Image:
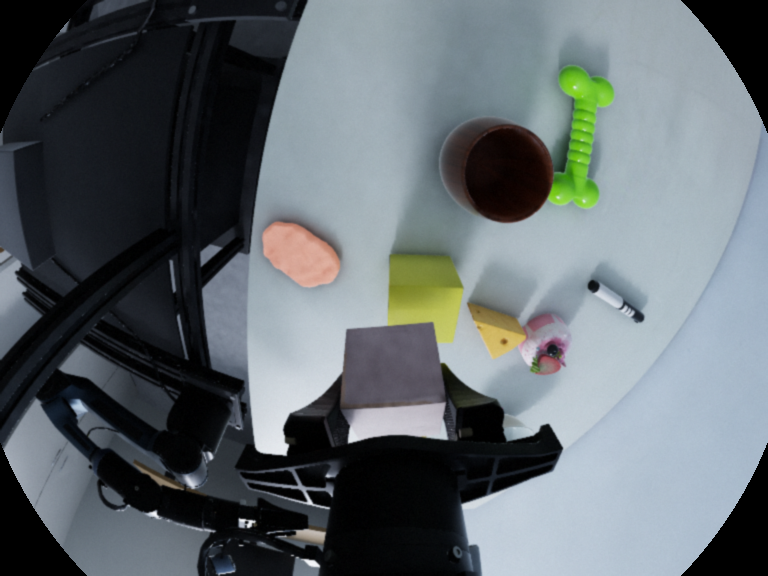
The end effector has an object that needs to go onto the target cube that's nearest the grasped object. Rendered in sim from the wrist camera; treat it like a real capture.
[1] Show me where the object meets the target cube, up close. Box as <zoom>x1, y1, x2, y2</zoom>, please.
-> <zoom>280, 250, 500, 470</zoom>
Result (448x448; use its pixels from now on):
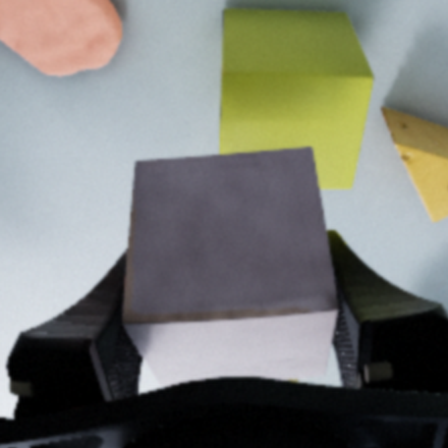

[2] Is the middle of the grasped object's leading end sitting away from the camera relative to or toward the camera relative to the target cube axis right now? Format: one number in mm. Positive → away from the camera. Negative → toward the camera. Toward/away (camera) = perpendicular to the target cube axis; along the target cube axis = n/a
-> 4

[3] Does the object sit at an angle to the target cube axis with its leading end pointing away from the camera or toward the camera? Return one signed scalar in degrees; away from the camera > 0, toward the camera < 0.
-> -11

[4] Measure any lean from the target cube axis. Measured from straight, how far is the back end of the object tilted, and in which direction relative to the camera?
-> 11°, away from the camera

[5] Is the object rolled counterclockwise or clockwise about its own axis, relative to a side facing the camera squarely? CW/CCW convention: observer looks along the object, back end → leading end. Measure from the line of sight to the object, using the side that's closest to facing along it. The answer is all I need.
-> Counterclockwise

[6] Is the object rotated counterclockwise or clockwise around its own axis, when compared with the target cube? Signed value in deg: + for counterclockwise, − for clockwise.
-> 7

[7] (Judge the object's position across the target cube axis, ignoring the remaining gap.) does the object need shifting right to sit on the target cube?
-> yes

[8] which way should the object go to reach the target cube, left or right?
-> right

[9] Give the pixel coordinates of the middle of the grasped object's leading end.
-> [230, 204]

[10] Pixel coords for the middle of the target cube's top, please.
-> [293, 136]

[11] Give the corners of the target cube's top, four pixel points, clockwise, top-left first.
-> [221, 71], [376, 75], [353, 190], [218, 189]

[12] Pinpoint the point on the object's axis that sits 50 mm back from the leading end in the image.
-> [235, 329]

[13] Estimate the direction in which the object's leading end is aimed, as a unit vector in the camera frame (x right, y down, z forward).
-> [-0.02, -0.67, 0.74]

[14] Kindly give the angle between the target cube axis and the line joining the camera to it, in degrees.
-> 37°

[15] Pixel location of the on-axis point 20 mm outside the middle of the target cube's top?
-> [297, 167]

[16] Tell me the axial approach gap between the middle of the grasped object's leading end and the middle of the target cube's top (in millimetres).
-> 33 mm

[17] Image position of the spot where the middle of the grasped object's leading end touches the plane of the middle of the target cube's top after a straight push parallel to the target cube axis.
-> [229, 149]

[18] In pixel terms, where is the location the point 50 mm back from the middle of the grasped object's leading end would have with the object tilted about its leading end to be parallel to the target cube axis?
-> [230, 314]
